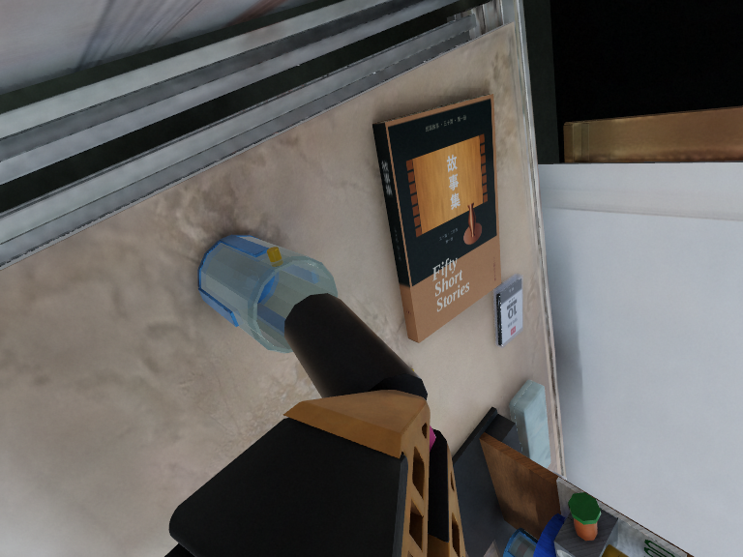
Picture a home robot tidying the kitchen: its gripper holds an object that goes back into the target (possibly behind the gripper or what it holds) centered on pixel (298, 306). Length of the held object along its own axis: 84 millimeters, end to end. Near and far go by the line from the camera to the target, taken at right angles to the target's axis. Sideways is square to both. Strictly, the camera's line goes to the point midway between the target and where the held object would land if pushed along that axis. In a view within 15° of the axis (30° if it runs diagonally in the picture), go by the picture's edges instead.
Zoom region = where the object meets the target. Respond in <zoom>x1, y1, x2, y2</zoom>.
<zoom>170, 130, 450, 410</zoom>
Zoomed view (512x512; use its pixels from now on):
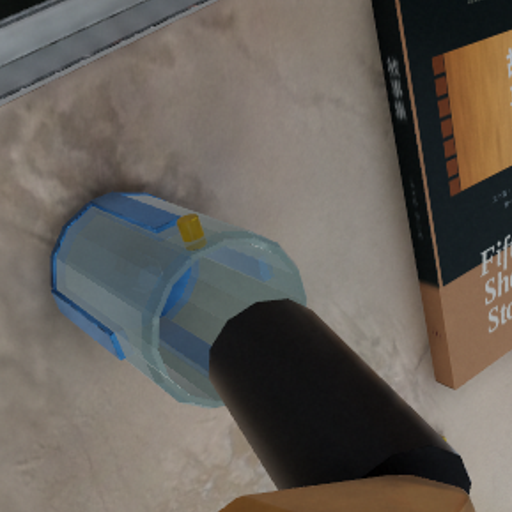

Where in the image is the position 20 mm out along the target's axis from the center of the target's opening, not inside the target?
(273, 344)

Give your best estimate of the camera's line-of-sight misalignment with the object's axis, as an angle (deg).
36°

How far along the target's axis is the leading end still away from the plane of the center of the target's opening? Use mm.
17.3 mm

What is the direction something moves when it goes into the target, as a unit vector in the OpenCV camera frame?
[-0.64, -0.22, 0.73]

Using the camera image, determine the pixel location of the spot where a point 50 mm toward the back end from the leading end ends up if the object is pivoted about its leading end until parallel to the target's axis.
(395, 426)

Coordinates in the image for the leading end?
(267, 354)

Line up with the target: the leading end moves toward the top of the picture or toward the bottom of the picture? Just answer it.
Up

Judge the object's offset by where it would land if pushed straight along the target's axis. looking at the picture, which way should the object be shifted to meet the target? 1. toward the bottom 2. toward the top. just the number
2

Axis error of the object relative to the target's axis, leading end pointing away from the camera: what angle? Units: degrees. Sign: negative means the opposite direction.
4

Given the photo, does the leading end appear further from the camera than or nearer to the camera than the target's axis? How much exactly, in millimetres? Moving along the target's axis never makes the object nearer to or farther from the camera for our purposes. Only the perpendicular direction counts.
Further, 2.0 mm

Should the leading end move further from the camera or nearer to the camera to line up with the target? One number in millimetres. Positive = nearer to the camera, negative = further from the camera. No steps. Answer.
2.0

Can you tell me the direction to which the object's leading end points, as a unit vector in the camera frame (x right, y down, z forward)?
[-0.48, -0.37, 0.80]

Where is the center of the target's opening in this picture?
(234, 323)

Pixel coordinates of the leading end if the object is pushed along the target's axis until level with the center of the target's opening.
(234, 335)
